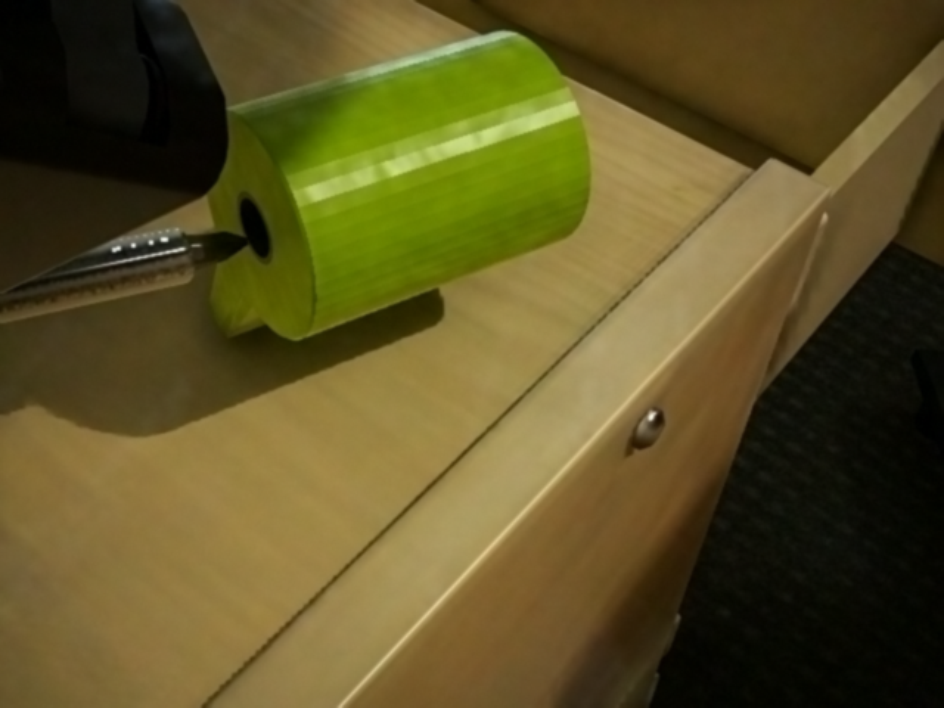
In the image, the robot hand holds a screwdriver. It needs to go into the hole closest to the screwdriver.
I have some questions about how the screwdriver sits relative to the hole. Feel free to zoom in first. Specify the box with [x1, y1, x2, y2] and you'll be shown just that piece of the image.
[120, 150, 350, 380]
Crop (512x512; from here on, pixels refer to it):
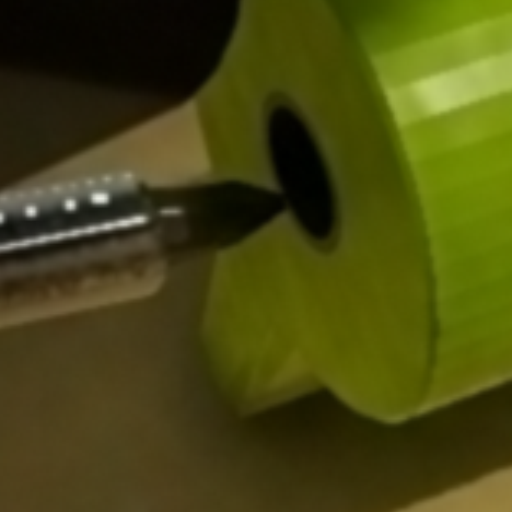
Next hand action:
Swing the screwdriver's back end 6° down in the image and 7° away from the camera, pivoting on its leading end. Move the screwdriver 1.8 mm up in the image and 1.2 mm toward the camera. Then guide it straight in.
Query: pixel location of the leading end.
(283, 203)
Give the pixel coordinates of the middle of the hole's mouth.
(300, 173)
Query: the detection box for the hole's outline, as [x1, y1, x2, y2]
[268, 106, 333, 239]
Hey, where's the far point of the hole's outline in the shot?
(278, 180)
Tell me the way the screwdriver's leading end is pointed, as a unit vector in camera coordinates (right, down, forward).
[0.80, -0.23, 0.56]
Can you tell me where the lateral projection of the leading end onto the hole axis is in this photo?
(281, 179)
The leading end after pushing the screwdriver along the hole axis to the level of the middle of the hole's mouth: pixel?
(303, 196)
